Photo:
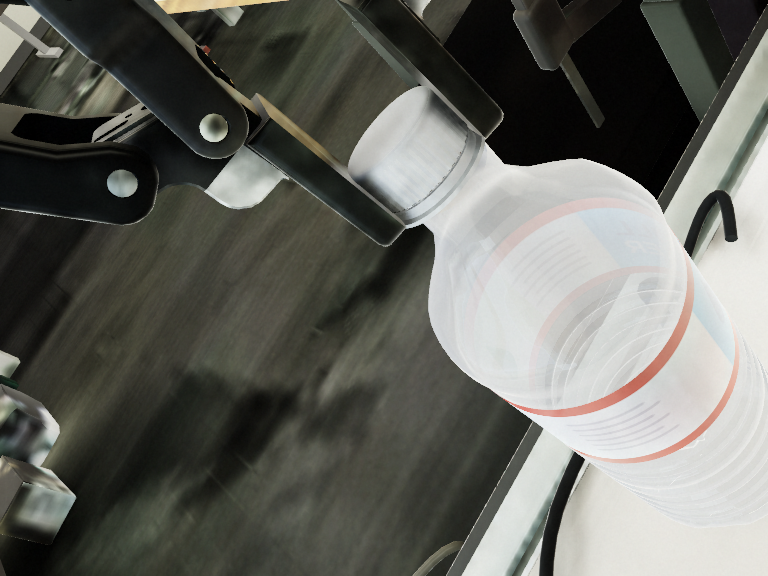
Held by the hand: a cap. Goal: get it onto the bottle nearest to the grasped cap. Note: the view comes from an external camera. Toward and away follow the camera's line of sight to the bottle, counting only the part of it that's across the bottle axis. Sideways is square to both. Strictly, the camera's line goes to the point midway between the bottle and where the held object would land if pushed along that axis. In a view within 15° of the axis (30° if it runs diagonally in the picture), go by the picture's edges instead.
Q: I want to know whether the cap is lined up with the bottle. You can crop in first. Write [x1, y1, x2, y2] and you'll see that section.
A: [330, 70, 560, 300]
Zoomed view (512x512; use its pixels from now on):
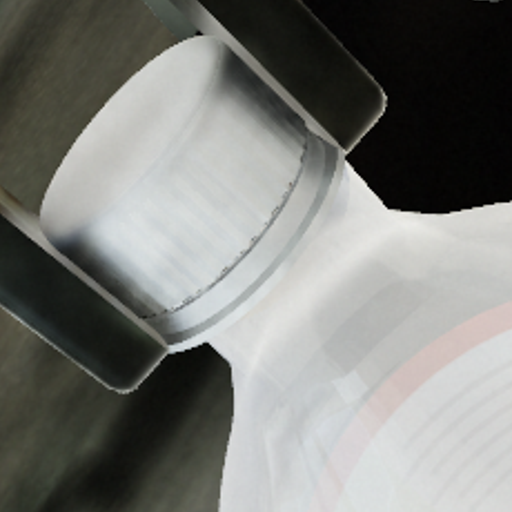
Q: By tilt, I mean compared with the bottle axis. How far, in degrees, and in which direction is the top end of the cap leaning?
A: 3° to the left
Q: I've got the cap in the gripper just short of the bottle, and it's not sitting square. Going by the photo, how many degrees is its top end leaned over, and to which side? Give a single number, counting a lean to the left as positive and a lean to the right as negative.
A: 3°
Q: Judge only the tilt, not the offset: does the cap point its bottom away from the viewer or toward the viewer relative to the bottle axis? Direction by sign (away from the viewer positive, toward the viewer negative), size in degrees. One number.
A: -14
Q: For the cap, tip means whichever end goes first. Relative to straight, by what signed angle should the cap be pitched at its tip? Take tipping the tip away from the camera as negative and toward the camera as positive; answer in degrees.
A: -14°
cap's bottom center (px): (242, 243)
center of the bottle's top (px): (316, 296)
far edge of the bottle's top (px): (267, 246)
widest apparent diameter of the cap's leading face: 281 px
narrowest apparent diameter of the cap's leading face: 108 px
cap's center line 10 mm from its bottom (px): (171, 179)
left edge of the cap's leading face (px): (149, 345)
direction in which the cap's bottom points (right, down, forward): [0.72, 0.55, 0.42]
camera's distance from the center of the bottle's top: 16.4 cm
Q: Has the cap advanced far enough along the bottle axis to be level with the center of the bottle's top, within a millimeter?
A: no
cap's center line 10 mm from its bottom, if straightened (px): (183, 183)
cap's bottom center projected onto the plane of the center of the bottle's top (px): (307, 308)
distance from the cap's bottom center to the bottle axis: 1.6 mm
